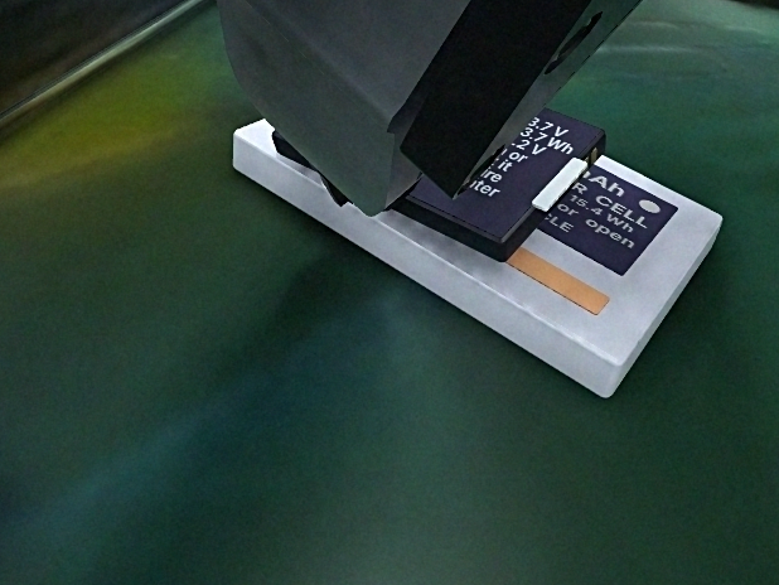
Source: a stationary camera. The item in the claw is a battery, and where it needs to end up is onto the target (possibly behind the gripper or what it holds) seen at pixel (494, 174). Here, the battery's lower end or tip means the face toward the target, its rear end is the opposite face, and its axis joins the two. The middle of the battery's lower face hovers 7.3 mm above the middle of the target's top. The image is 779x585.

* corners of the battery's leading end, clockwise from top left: (274, 153), (398, 68), (609, 150), (505, 267)
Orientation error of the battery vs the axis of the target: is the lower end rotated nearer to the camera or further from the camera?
further
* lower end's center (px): (443, 152)
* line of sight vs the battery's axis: 50°
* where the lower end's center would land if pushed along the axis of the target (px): (437, 183)
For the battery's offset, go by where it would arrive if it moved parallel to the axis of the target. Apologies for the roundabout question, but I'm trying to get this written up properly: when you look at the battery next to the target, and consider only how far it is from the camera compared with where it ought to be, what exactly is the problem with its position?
It's too close to the camera
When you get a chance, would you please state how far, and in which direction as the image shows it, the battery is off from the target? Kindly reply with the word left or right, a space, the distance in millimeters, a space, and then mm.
left 10 mm
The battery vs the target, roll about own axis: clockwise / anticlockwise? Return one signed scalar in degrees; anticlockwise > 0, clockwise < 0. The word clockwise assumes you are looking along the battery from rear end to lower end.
-1
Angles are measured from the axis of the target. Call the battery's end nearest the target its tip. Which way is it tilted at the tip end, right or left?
right
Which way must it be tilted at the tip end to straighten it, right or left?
left
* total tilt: 16°
